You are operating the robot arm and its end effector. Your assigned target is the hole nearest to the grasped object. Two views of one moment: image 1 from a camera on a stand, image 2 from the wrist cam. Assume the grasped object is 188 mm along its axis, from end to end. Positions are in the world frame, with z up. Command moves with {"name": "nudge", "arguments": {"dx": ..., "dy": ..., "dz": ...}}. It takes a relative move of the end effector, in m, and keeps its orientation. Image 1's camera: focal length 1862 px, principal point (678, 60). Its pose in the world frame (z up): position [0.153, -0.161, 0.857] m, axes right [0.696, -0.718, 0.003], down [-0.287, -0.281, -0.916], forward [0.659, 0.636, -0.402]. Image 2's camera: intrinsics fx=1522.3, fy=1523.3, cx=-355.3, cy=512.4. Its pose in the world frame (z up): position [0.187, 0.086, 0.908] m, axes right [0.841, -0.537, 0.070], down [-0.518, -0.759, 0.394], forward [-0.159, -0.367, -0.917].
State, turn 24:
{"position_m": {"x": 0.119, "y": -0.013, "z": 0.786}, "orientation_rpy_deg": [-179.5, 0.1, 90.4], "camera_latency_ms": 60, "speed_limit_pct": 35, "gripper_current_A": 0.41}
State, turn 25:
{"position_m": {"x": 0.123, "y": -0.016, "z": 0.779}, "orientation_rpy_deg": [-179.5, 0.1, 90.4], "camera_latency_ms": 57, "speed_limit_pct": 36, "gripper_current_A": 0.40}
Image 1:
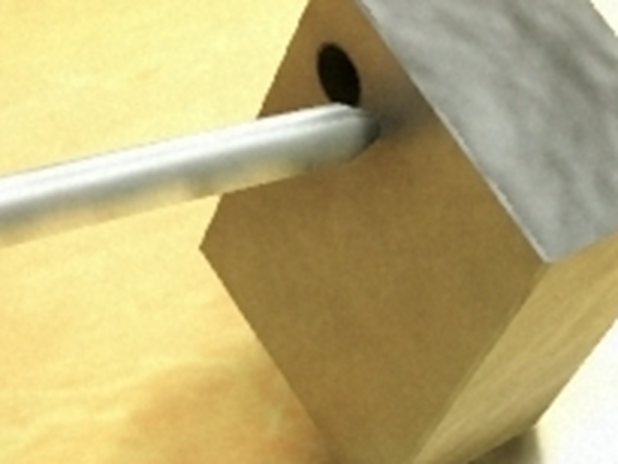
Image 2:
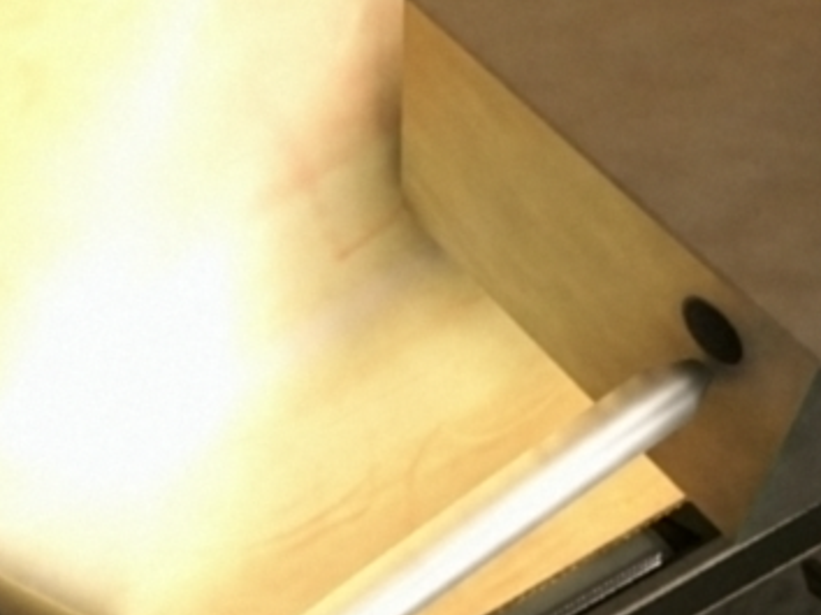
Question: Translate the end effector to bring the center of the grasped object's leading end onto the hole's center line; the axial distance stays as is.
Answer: {"name": "nudge", "arguments": {"dx": 0.000, "dy": 0.006, "dz": 0.004}}
